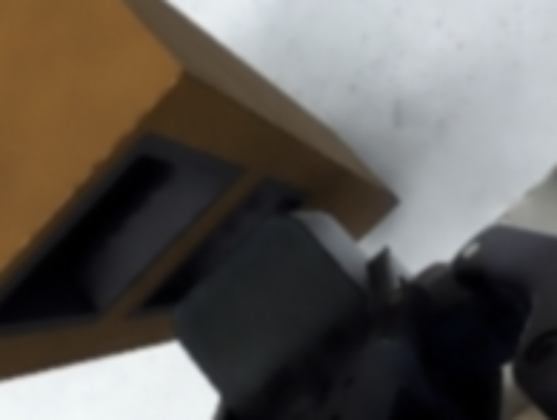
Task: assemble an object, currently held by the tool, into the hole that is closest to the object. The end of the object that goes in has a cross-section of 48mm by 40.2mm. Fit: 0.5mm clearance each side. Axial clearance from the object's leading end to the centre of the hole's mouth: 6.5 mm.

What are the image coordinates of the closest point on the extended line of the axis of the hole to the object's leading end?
(240, 267)
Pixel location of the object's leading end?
(245, 254)
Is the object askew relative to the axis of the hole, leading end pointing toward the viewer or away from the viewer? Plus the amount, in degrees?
4° toward
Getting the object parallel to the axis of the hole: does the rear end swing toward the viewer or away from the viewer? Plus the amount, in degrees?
4° toward
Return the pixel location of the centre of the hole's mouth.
(227, 251)
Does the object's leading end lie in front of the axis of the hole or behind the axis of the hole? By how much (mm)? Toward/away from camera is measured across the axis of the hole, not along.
Can't tell exactly from this view: probably between 11 mm in front and 2 mm behind. A closer look or another angle would help.
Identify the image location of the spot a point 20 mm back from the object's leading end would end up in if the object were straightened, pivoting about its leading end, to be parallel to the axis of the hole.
(288, 307)
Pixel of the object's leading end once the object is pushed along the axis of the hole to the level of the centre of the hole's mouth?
(231, 238)
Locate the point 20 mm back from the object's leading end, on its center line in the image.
(289, 307)
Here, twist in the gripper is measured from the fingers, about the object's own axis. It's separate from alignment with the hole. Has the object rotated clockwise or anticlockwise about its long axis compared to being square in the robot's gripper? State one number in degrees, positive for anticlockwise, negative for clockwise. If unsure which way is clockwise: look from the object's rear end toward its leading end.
0
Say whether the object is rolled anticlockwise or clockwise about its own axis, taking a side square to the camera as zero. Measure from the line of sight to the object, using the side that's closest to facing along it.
anticlockwise
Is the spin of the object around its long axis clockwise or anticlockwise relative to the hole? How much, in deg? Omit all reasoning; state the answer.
2° anticlockwise
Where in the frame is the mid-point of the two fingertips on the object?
(328, 344)
